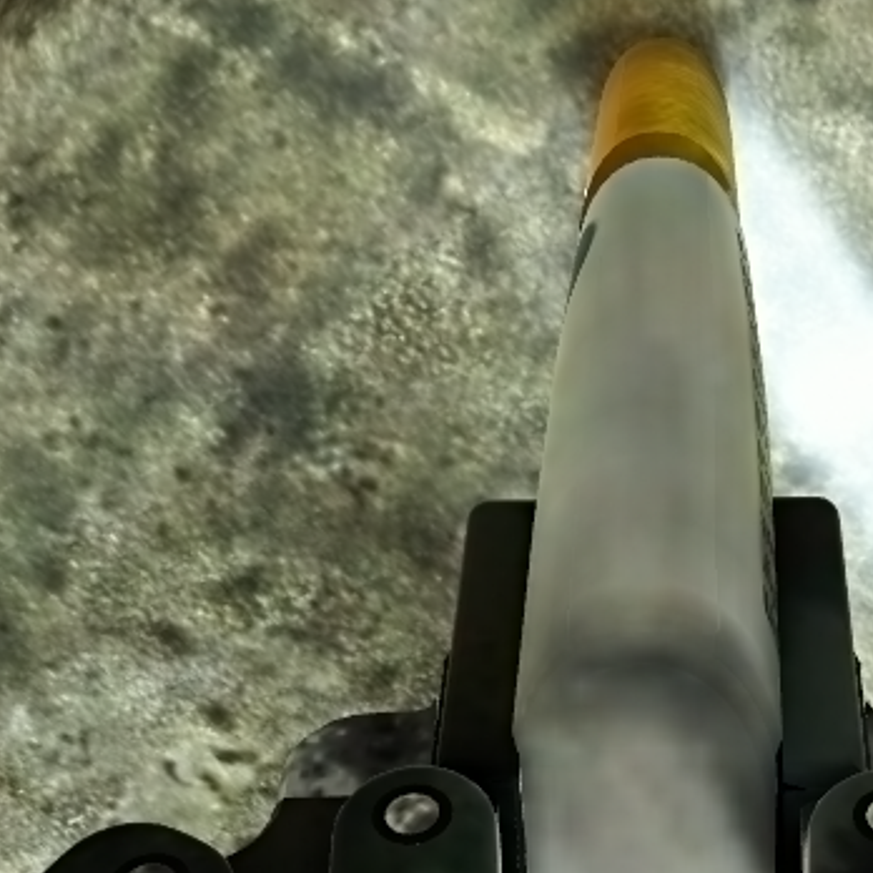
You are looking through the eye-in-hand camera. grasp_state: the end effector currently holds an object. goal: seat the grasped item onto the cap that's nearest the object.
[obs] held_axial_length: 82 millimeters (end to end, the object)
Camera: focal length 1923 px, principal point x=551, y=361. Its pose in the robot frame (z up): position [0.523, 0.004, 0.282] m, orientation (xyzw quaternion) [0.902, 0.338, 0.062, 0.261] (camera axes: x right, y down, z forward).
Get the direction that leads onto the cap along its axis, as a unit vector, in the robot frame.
[0.00, 0.00, -1.00]
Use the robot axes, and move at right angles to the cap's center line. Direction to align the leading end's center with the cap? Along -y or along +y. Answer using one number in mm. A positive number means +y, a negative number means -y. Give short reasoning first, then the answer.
Move right ≈ -0.4 mm, along [0.76, 0.65, 0.00]
Move to the far side ≈ 4.2 mm, along [0.65, -0.76, 0.00]
y: -0.4 × 0.65 + 4.2 × -0.76 = -3.5 mm
So: -3.5
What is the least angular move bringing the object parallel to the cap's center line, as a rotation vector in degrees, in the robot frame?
[-1, -1, 0]
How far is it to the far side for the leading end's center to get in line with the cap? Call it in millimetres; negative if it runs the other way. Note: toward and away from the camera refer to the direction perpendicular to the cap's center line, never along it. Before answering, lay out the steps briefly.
Leading end at x=663, y=310, cap at x=661, y=277
Gap along the axis ≈ 15.9 mm
Pushed straight on, it lands at x=665, y=246
Its miss has a component of 30.8 px to the near side
Scale that way ≈ 7.28 px/mm
Offset = 30.8 / 7.28 = 4.2 mm
So: 4.2
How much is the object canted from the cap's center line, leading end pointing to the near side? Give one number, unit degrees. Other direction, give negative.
1
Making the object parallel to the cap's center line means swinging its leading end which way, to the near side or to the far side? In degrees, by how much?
far side, 1°
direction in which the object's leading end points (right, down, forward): [0.06, -0.53, 0.85]
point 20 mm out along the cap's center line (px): x=658, y=360
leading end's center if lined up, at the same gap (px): x=659, y=342
